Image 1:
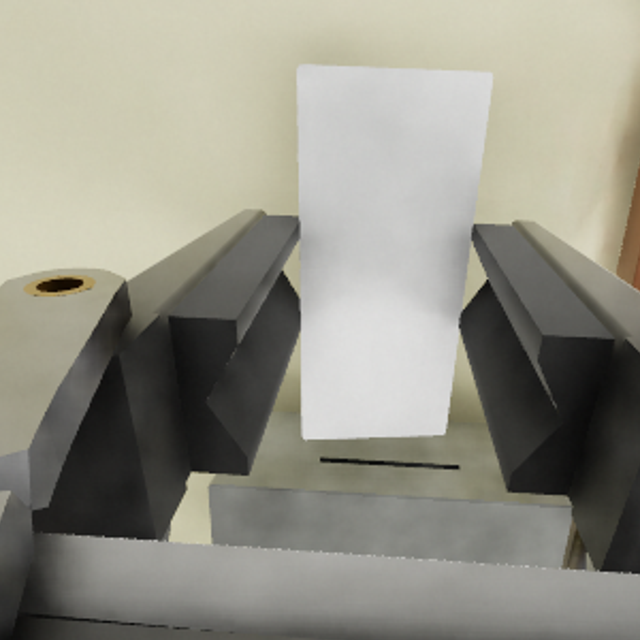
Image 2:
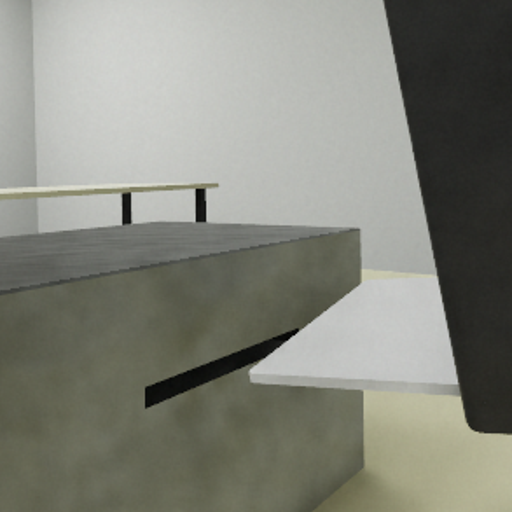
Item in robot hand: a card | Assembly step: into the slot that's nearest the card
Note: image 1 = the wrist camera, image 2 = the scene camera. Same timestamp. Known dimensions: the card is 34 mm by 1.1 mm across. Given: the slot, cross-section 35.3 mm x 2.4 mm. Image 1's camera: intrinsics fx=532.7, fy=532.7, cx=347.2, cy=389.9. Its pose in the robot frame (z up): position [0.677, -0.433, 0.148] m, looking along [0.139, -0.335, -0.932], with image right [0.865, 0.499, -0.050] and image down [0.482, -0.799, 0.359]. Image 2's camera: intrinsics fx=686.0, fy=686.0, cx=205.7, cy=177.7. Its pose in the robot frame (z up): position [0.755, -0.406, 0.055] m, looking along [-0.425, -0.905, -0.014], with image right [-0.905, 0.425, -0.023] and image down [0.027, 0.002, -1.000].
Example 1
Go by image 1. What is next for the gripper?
Swing the card's tail end 7 degrees further from the camera, pivoting on its leading end. Turn it 10 degrees clockwise, as seen from its tail end. Move the card 4.0 mm to the right and 5.7 mm further from the camera. Then slide it straight in.
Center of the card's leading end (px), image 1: (374, 436)
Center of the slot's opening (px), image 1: (389, 463)
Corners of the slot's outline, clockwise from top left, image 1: (320, 457), (459, 465), (460, 470), (319, 461)
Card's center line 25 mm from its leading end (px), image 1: (380, 337)
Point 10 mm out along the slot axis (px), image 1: (391, 427)
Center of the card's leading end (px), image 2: (316, 323)
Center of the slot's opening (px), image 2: (233, 362)
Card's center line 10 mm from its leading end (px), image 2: (389, 323)
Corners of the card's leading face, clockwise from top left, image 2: (245, 373), (366, 279), (367, 286), (247, 382)
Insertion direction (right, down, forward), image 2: [-0.80, 0.01, 0.60]
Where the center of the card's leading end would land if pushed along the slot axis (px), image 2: (250, 314)
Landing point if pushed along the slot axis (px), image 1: (372, 473)
